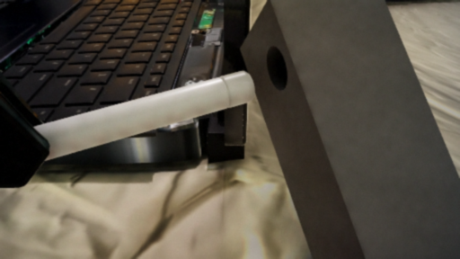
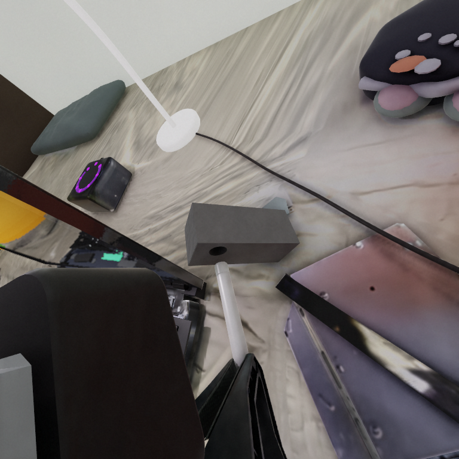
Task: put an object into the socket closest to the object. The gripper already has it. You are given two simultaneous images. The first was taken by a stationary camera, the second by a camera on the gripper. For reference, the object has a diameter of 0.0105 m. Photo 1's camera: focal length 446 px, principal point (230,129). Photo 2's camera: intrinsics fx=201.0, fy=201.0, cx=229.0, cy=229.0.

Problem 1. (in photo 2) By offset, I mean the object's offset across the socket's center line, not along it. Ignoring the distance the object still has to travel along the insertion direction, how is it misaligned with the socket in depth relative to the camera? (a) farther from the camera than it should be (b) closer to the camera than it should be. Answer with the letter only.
a
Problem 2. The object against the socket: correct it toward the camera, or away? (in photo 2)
toward the camera
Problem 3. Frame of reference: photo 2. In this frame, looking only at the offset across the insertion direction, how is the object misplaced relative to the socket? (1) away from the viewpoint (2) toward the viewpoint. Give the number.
1
